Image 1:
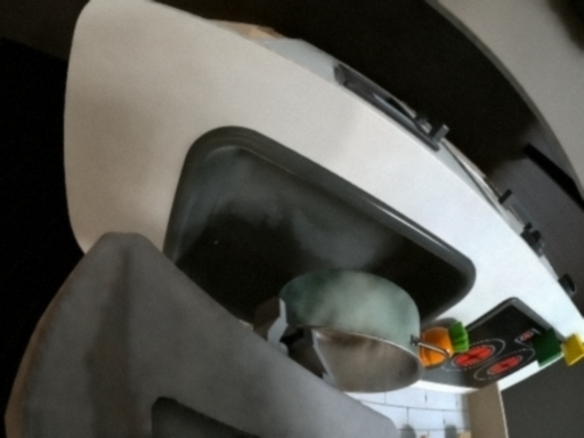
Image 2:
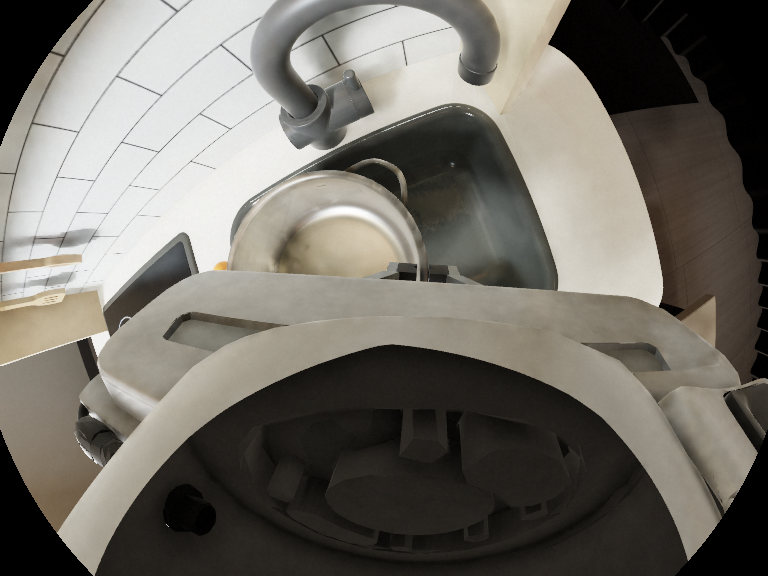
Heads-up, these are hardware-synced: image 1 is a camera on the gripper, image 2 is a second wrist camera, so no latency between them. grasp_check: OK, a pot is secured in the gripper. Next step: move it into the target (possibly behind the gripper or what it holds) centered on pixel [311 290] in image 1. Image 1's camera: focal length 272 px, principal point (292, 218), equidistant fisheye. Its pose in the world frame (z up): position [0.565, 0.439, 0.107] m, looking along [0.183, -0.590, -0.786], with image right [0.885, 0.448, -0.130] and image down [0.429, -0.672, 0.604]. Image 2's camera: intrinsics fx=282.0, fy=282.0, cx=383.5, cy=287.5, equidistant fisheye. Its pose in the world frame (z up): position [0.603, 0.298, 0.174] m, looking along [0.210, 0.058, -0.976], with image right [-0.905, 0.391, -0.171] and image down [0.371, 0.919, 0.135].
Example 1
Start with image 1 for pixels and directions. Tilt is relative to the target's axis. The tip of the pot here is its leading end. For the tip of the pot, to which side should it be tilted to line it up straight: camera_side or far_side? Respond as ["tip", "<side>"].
["tip", "far_side"]
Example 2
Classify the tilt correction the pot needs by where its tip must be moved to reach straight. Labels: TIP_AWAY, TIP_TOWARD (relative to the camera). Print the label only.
TIP_AWAY
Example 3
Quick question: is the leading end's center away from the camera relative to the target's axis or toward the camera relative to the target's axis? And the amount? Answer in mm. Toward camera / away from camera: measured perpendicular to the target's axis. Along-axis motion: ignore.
11 mm away
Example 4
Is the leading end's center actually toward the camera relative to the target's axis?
No
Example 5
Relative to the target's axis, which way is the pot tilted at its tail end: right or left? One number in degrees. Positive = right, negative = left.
-9
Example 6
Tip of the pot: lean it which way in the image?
Left
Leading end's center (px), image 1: (348, 308)
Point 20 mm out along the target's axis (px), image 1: (309, 311)
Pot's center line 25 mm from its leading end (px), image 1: (342, 335)
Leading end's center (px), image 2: (339, 279)
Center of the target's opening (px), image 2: (377, 254)
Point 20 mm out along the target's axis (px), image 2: (371, 254)
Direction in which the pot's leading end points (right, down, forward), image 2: [0.11, 0.01, 0.99]
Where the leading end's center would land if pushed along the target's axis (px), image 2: (343, 278)
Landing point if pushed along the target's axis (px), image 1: (348, 299)
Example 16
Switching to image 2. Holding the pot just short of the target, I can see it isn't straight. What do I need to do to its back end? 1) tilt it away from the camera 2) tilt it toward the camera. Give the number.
1
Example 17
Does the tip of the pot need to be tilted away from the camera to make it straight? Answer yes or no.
no
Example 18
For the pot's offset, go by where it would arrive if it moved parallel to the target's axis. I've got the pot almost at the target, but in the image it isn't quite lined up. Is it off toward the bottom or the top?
bottom
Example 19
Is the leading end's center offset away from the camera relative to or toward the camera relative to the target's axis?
Away
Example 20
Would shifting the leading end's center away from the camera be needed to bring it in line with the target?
No
